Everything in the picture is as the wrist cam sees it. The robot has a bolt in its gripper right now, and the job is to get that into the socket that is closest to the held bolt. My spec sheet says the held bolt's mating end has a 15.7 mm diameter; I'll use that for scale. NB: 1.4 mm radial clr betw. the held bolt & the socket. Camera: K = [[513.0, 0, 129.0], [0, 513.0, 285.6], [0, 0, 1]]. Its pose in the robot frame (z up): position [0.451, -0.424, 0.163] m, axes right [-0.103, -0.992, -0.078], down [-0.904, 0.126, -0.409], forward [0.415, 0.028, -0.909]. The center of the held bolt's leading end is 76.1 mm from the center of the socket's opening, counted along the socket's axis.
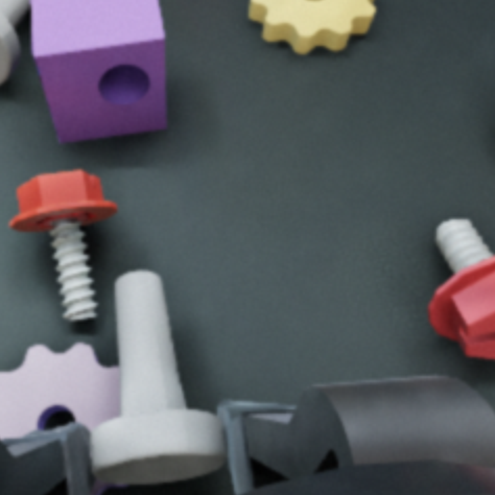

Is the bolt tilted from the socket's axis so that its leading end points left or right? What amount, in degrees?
0 degrees
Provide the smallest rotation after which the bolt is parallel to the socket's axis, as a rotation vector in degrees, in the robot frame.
[0, -7, 0]
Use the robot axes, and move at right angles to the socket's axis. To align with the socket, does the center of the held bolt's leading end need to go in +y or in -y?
-y
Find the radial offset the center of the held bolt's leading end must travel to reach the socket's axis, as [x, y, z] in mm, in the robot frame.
[0.0, -3.7, 4.1]
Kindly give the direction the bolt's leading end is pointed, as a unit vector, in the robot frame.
[0.99, 0.00, -0.12]
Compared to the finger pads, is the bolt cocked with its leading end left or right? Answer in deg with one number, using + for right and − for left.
-1
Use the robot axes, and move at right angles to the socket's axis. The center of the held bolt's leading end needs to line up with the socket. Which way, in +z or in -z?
+z
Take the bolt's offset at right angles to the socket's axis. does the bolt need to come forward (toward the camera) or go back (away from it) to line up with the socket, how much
forward, 4 mm
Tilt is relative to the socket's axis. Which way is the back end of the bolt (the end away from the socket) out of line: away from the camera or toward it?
Toward it
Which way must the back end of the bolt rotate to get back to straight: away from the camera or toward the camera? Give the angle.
Away from the camera, 7°
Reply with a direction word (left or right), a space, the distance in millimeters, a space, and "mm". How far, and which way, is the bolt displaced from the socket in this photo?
left 4 mm
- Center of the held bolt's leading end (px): (138, 283)
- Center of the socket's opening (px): (124, 85)
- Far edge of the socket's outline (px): (126, 104)
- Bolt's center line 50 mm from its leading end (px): (157, 450)
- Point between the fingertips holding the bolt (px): (156, 441)
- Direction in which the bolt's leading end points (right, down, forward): [-0.09, -0.85, 0.52]
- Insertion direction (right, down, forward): [-0.10, -0.90, 0.42]
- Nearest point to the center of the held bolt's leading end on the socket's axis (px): (149, 275)
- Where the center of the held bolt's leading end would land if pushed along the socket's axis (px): (115, 95)
